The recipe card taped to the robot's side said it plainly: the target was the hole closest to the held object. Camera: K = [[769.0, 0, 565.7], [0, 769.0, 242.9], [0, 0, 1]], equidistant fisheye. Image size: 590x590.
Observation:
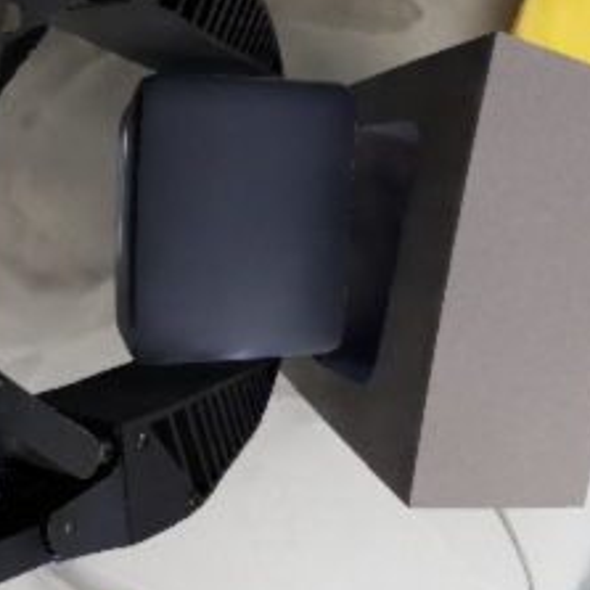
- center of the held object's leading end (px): [316, 218]
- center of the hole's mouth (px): [356, 248]
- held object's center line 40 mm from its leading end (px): [154, 214]
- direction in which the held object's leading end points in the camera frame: [0.80, 0.01, 0.60]
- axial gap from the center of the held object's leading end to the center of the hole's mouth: 11.8 mm
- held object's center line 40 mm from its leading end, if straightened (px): [156, 186]
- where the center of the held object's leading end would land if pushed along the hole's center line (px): [360, 226]

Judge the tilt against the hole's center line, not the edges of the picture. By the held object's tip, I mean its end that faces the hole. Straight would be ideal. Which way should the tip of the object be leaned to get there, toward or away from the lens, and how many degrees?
Toward the lens, 4°

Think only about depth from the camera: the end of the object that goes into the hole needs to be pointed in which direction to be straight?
Toward the camera

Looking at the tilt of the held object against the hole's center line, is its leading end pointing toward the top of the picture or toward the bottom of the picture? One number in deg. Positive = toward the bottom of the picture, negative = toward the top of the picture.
-9

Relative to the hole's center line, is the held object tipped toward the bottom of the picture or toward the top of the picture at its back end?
down

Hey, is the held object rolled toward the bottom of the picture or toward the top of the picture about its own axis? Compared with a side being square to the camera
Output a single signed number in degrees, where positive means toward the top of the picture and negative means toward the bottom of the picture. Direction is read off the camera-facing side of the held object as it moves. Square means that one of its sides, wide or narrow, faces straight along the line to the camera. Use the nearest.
-4

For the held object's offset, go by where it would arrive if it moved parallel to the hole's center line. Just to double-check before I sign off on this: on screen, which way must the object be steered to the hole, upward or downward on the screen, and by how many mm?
Downward, 5.5 mm

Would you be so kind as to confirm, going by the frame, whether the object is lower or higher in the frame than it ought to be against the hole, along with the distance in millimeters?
Higher, 5.5 mm
